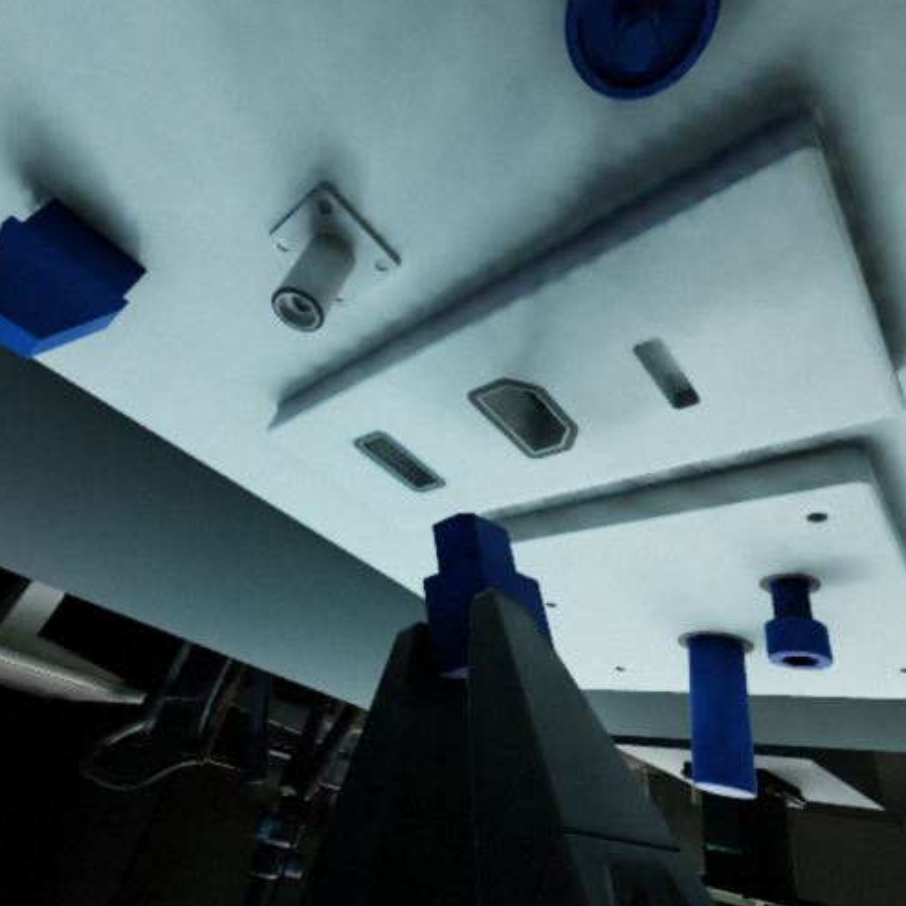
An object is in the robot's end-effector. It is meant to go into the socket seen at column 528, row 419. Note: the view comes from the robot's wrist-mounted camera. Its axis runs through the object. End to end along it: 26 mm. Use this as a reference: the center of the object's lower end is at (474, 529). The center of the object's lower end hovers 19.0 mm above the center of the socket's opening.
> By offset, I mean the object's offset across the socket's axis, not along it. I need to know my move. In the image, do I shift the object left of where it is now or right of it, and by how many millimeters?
Right of it, 5.9 mm
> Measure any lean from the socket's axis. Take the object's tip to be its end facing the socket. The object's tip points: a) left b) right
a
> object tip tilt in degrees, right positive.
-21
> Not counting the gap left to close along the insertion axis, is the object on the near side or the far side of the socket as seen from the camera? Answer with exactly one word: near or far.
far
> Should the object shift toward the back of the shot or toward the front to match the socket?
Toward the front
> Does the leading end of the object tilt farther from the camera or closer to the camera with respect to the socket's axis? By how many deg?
Closer, 2°
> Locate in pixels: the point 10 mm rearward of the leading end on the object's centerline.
(483, 578)
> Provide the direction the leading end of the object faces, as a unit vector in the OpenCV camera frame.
[-0.15, -0.82, 0.55]
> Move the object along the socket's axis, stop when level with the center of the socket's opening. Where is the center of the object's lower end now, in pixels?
(491, 451)
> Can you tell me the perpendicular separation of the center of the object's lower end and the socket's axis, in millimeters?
14.3 mm
